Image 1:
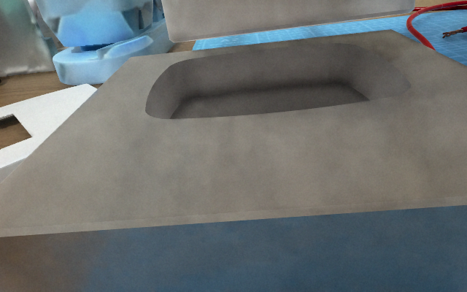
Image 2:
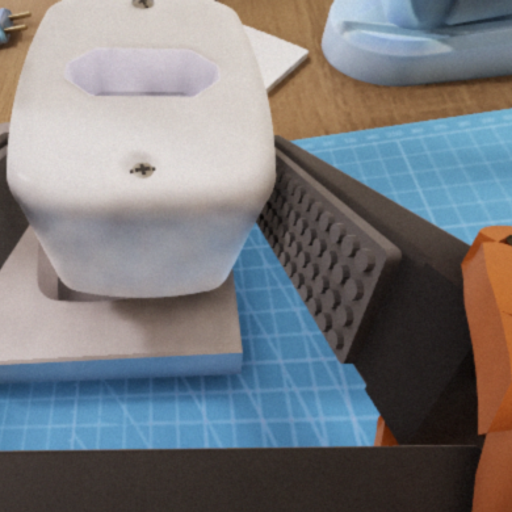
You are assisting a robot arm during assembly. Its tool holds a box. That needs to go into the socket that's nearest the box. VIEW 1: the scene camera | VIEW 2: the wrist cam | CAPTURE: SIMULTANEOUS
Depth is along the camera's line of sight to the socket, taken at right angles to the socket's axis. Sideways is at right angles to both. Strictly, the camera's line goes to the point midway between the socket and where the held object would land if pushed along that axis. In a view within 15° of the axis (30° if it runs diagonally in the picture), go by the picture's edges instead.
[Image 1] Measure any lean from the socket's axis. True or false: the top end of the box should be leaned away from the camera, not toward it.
False
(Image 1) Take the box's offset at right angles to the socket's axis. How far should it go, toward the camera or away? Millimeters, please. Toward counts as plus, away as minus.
+15.2 mm
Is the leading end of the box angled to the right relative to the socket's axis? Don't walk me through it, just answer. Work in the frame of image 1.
Yes
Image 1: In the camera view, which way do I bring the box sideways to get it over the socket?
To the left
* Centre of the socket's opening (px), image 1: [267, 73]
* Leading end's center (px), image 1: [280, 29]
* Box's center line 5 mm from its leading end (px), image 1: [279, 14]
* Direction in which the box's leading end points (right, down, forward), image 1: [0.12, 0.94, 0.33]
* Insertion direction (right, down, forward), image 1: [0.11, 0.84, 0.53]
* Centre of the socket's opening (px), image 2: [114, 205]
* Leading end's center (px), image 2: [143, 197]
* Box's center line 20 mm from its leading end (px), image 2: [143, 155]
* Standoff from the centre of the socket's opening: 11.0 mm
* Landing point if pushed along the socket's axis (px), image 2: [150, 215]
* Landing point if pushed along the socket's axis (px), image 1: [281, 59]
